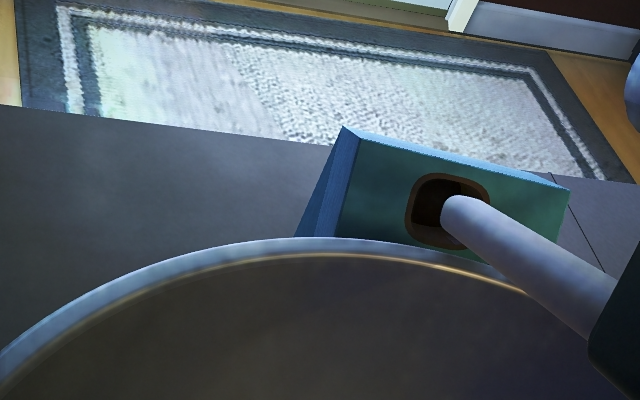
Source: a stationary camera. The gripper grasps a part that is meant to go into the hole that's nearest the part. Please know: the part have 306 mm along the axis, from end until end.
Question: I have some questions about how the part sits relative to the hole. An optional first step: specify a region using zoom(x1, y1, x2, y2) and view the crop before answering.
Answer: zoom(390, 120, 550, 280)
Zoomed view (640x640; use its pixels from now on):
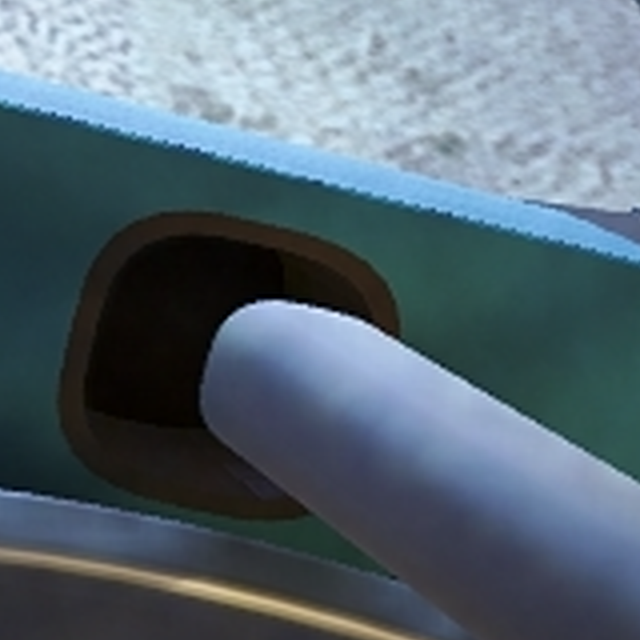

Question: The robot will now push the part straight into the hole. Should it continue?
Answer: Yes. It's lined up and straight, so guide it straight in.

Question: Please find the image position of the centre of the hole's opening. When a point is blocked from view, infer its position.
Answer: [229, 366]

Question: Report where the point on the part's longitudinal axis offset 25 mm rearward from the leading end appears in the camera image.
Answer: [417, 479]

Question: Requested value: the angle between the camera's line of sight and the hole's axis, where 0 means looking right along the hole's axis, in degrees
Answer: 16.7

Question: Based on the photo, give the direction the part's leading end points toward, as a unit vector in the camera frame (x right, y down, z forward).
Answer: [-0.10, -0.18, 0.98]

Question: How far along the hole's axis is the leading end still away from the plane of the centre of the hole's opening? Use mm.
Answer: 12 mm

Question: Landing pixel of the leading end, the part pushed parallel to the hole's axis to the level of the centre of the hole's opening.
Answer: [247, 346]

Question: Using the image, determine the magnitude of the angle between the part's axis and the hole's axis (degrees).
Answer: 1.1

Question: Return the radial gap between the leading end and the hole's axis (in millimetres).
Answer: 2
